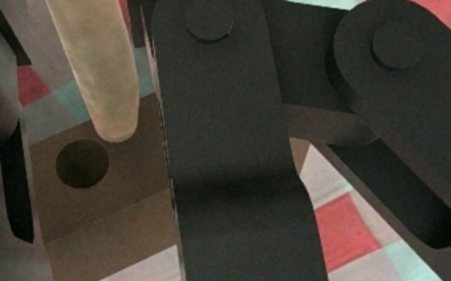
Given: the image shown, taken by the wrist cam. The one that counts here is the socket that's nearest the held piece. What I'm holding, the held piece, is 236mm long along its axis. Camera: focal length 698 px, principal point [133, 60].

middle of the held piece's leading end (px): [116, 122]
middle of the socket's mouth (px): [82, 163]
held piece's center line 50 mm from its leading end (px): [97, 35]
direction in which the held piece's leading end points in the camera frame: [0.06, 0.47, 0.88]
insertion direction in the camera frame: [0.07, 0.54, 0.84]
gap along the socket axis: 10.9 mm
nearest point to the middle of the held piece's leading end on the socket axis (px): [77, 147]
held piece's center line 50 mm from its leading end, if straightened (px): [97, 21]
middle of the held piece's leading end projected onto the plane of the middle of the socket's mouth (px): [119, 139]

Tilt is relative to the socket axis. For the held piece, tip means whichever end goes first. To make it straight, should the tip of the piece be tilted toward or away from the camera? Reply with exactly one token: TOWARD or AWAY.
TOWARD

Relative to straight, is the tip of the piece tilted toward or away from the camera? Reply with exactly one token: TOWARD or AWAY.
AWAY

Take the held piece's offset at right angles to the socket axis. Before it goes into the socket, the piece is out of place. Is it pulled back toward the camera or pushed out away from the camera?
Pushed out

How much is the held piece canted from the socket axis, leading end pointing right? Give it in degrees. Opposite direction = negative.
0.9
